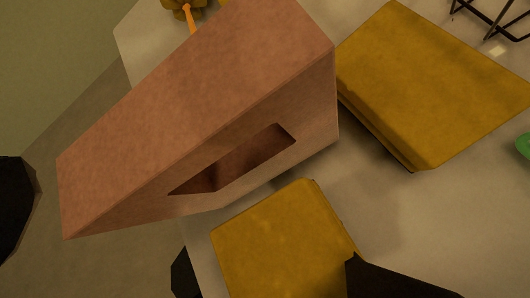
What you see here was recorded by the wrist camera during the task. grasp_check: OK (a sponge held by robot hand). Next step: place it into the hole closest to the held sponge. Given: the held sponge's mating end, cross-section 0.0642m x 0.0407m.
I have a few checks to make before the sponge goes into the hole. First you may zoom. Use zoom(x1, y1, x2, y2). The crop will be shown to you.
zoom(130, 28, 400, 298)
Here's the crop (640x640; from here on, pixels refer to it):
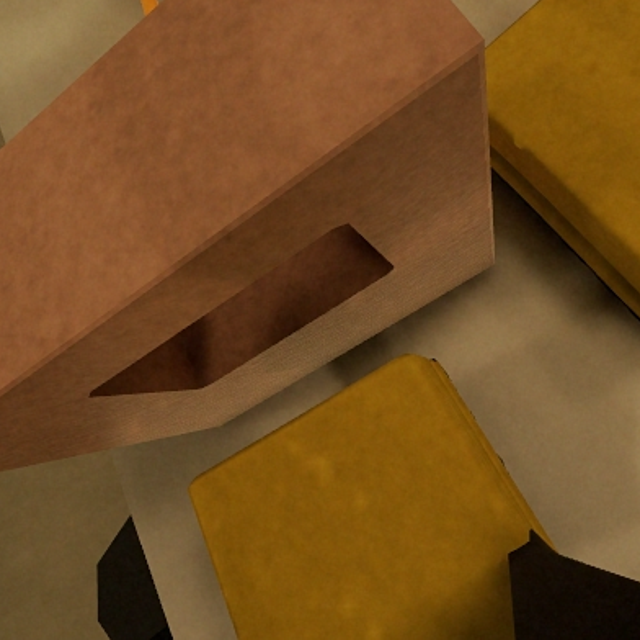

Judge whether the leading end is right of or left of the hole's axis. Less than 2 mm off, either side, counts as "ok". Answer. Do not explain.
right

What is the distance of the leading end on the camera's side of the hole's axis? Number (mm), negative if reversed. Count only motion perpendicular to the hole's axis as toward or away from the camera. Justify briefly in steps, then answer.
Leading end at [321, 414], hole at [256, 326]
Gap along the axis ≈ 22.1 mm
Pushed straight in, it lands at [286, 340]
Its miss has a component of 25.8 px away from the camera
Scale that way ≈ 1.11 px/mm
Offset = 25.8 / 1.11 = 23.2 mm
So: -23.2

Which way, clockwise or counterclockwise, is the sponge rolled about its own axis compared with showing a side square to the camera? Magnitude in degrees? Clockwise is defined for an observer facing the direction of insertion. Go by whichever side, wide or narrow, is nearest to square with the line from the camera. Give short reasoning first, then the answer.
Across its leading end, its midline runs from [229, 469] to [424, 352]
Square to the camera, that would run from [210, 472] to [425, 360]
So it's rolled about 21° counterclockwise
So: 21° counterclockwise

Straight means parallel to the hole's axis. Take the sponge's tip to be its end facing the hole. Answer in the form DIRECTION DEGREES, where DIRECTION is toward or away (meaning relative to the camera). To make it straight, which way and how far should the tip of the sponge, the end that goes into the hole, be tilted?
toward 3

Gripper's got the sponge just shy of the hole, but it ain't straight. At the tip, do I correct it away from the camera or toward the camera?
Toward
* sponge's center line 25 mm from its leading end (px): [367, 509]
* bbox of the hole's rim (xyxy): [81, 220, 396, 398]
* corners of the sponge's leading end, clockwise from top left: [182, 481], [407, 345], [436, 358], [265, 459]
